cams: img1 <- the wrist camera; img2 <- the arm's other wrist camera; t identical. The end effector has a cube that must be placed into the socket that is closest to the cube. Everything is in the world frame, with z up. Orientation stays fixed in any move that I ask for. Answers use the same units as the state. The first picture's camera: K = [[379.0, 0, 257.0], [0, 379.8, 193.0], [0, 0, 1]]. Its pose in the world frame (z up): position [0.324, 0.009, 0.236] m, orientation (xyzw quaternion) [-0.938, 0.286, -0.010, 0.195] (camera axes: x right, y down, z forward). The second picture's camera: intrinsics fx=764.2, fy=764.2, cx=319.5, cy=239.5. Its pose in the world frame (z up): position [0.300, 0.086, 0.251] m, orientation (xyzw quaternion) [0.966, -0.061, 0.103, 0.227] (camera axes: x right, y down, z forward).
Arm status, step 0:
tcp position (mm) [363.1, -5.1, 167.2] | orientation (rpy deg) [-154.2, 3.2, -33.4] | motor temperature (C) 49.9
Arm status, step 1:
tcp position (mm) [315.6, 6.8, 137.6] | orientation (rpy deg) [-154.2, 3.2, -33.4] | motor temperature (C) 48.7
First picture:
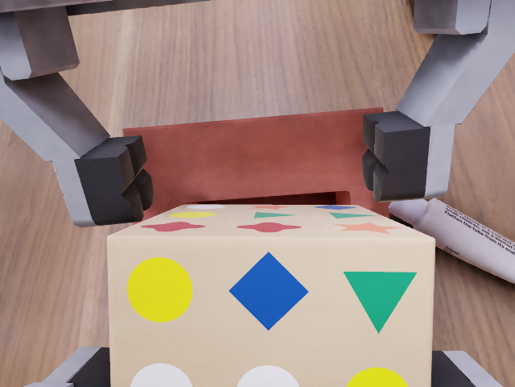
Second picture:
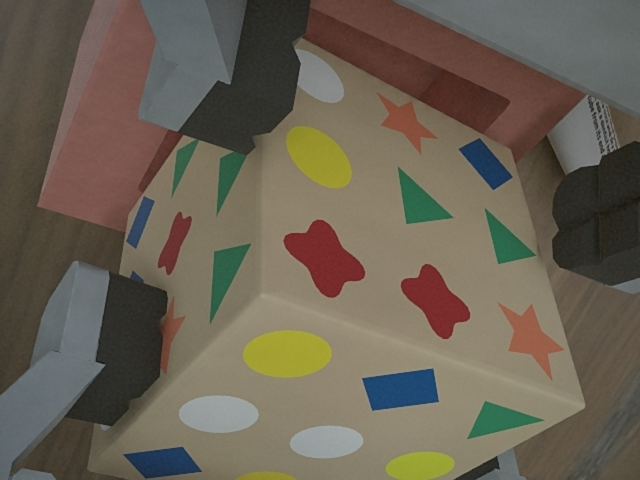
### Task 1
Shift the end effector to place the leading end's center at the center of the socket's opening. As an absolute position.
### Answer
[318.2, 10.9, 129.5]

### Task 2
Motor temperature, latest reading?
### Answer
48.7 C
